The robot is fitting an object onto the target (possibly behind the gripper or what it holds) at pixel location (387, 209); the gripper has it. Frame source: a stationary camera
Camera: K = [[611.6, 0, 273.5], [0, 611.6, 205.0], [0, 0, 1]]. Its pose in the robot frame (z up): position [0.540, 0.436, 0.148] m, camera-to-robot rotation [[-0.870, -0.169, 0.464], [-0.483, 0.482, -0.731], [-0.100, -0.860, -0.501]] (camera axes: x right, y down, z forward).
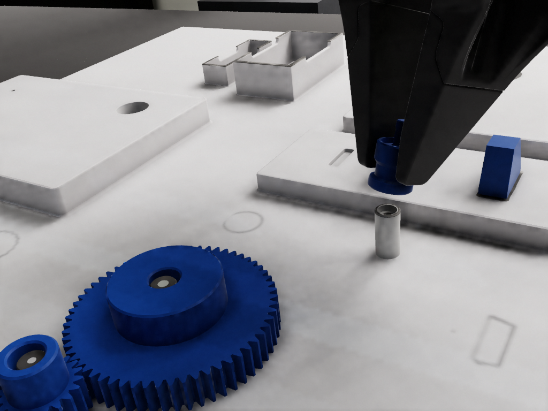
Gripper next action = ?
Tilt the object's upper end 11 deg left and 11 deg to the near side, pivoting on its lower end. Move the object 0.7 mm left and 1.5 mm to the near side. Then slide it straight on.

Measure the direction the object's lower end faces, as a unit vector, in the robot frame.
[0.11, 0.24, -0.96]

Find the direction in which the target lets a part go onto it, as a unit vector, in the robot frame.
[0.00, 0.00, -1.00]

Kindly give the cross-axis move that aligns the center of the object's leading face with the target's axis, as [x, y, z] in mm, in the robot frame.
[0.2, 1.6, 0.0]

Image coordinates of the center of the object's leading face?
(389, 187)

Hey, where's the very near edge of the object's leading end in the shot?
(390, 194)

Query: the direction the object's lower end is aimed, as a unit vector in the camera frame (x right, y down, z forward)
[-0.12, 0.93, 0.36]

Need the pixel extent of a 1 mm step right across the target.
3.1

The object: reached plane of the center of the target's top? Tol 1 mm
No

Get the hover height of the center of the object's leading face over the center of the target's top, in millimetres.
7.4

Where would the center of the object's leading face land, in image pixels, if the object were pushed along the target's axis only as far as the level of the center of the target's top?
(389, 207)

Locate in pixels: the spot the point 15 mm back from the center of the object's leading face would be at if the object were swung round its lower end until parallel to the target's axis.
(389, 145)

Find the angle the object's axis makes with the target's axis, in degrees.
15
